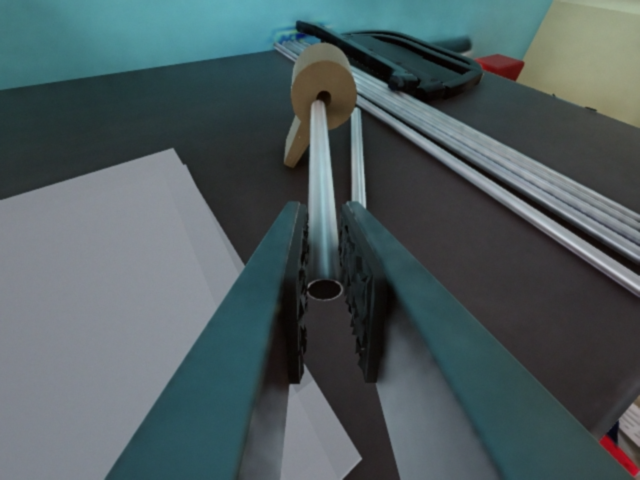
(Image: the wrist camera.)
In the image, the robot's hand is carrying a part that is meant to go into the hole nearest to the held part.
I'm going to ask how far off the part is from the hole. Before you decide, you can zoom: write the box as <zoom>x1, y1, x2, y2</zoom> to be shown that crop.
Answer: <zoom>270, 60, 370, 160</zoom>
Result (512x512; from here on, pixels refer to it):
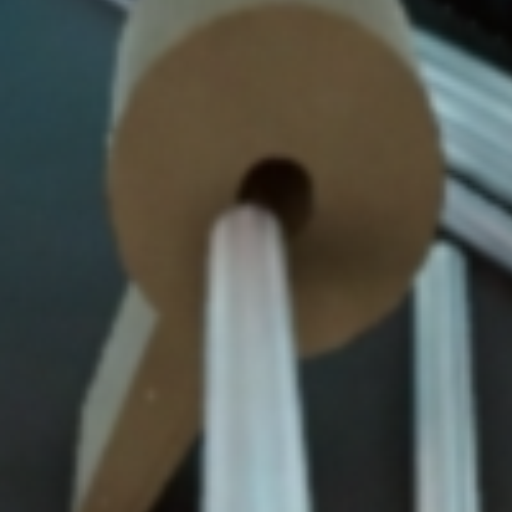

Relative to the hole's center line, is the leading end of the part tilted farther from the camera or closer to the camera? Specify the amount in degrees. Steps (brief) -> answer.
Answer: If it were straight, the part would be seen about 23° from end-on
It's seen about 17° from end-on
Its tail end leans 23 - 17 = 6° closer to the camera, so its leading end points farther from the camera
So: Farther, 6°

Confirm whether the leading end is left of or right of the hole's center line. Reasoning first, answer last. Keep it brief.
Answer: Leading end at [246, 243], hole at [276, 199]
Gap along the axis ≈ 3.4 mm
Pushed straight in, it lands at [246, 234]
Its miss has a component of 33.0 px left
Scale that way ≈ 6.46 px/mm
Offset = 33.0 / 6.46 = 5.1 mm
So: Left

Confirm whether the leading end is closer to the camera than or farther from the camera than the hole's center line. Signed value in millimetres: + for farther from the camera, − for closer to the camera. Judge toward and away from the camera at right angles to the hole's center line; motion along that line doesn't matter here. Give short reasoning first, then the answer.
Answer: Leading end at [246, 243], hole at [276, 199]
Gap along the axis ≈ 3.4 mm
Pushed straight in, it lands at [246, 234]
Its miss has a component of 31.3 px farther from the camera
Scale that way ≈ 6.72 px/mm
Offset = 31.3 / 6.72 = 4.7 mm
So: 4.7
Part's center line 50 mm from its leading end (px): [251, 370]
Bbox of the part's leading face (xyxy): [209, 203, 283, 283]
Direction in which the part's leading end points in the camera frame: [-0.02, -0.69, 0.72]
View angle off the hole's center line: 22°
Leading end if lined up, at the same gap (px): [277, 209]
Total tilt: 7°
